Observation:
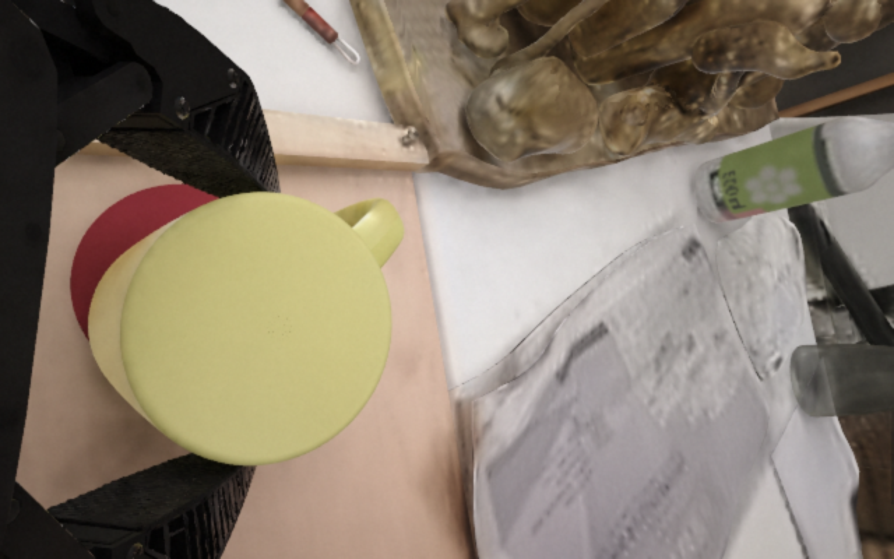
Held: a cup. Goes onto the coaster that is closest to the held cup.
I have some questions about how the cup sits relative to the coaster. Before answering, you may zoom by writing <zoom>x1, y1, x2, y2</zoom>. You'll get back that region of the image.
<zoom>0, 49, 510, 559</zoom>
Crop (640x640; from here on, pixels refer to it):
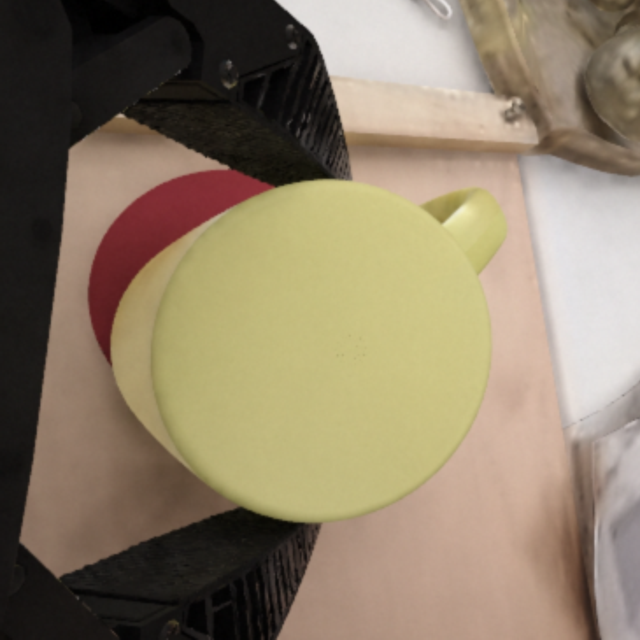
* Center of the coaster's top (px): (245, 295)
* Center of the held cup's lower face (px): (247, 340)
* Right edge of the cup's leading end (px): (358, 348)
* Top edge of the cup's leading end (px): (261, 228)
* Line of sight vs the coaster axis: 16 degrees
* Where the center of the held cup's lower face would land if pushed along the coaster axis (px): (242, 342)
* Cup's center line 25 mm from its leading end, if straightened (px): (267, 333)

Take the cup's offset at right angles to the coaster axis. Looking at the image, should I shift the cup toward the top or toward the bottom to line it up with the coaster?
Shift it toward the top of the image.

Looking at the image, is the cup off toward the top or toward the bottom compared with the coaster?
It's off toward the bottom of the image.

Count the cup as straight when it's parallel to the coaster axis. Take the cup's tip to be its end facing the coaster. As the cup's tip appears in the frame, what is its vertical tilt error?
Tip tilted up

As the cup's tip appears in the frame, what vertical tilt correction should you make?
Tip tilted down
